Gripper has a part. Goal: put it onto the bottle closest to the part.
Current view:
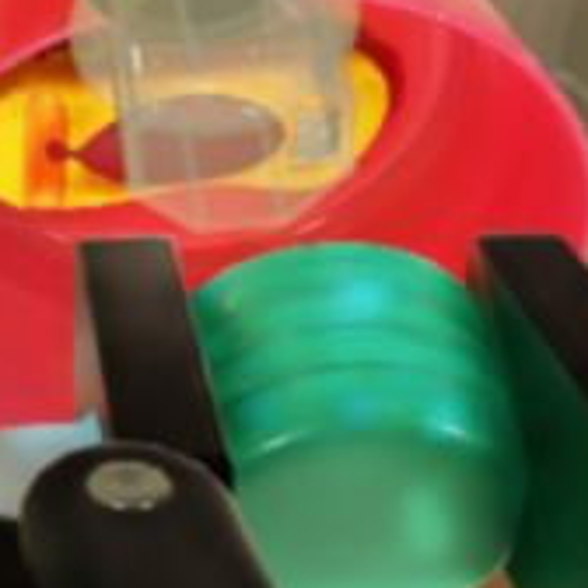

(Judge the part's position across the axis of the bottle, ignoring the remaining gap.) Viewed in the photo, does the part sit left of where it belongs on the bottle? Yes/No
No
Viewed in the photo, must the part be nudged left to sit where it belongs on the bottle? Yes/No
Yes
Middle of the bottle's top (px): [241, 150]
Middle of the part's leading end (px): [314, 352]
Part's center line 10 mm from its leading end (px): [338, 457]
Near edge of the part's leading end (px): [290, 239]
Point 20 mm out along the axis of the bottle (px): [280, 335]
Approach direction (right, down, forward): [-0.03, -0.65, 0.76]
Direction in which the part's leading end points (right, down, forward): [-0.03, -0.64, 0.77]
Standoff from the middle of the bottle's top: 21.0 mm
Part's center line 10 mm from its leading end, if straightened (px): [338, 459]
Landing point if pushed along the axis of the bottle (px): [270, 157]
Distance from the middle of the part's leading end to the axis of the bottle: 2.7 mm
